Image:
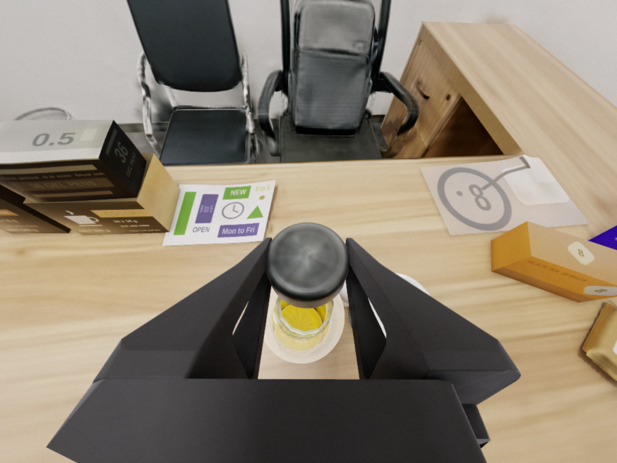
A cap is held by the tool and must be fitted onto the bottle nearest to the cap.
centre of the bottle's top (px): x=305, y=302
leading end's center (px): x=307, y=269
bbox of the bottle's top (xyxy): [277, 275, 333, 333]
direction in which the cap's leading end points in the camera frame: [0.01, 0.52, 0.85]
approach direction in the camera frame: [-0.06, 0.47, 0.88]
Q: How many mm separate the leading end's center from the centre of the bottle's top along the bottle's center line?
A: Hard to tell when looking along the axis: about 17 to 32 mm. A look from the side would settle it.
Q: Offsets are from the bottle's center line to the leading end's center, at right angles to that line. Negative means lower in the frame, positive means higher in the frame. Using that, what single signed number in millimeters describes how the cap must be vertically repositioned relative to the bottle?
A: -12.7 mm
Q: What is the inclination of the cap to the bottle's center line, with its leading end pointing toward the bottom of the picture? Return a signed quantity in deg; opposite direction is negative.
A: 4
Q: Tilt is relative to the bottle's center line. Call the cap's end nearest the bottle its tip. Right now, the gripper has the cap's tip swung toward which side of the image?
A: Right
